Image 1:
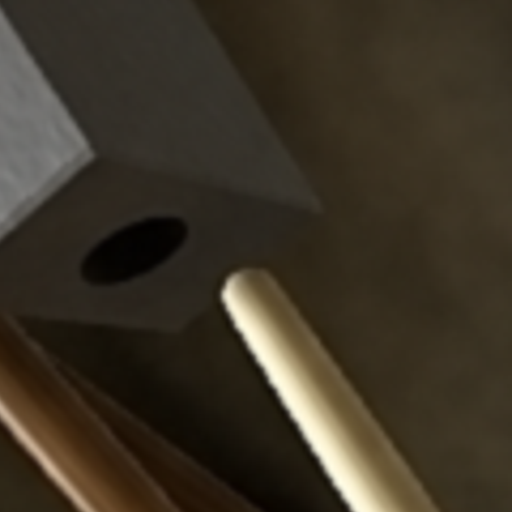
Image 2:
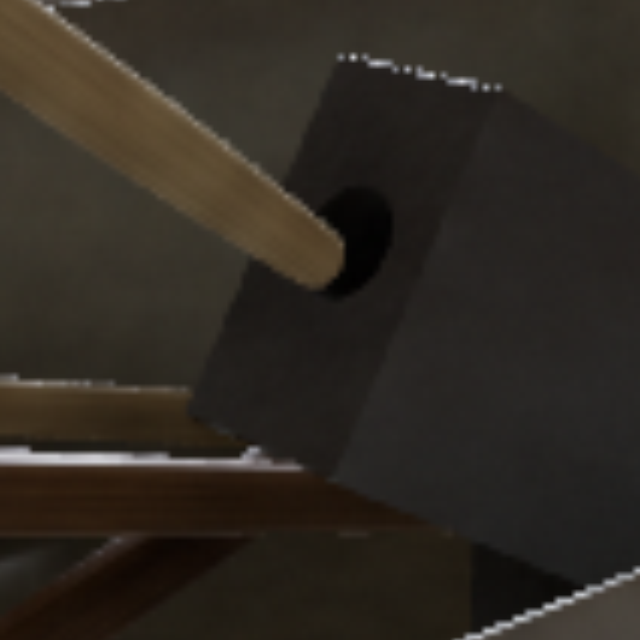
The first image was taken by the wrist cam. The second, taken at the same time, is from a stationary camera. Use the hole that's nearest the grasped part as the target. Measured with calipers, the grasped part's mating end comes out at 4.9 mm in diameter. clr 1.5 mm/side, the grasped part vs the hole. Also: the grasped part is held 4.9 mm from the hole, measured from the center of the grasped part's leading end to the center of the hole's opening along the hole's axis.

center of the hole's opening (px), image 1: (134, 251)
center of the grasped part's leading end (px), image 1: (242, 281)
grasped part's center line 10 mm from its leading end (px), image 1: (324, 404)
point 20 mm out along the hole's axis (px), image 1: (304, 509)
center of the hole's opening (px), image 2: (346, 242)
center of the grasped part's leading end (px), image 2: (325, 264)
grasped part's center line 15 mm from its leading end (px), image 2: (173, 156)
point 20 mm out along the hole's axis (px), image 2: (123, 125)
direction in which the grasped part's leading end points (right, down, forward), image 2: [0.57, 0.41, 0.71]
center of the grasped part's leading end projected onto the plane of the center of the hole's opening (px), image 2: (376, 290)
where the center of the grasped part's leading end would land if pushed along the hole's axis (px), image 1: (200, 216)
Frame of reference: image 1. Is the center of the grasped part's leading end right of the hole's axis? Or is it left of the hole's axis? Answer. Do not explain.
right
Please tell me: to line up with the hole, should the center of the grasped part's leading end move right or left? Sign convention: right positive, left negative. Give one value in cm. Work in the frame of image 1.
-0.51
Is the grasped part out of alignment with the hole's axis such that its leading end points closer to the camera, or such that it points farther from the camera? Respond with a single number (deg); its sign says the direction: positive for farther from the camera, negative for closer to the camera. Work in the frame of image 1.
+7
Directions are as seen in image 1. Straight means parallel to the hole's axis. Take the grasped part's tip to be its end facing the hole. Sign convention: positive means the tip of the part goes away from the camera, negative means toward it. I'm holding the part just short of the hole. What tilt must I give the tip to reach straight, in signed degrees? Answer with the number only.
-7
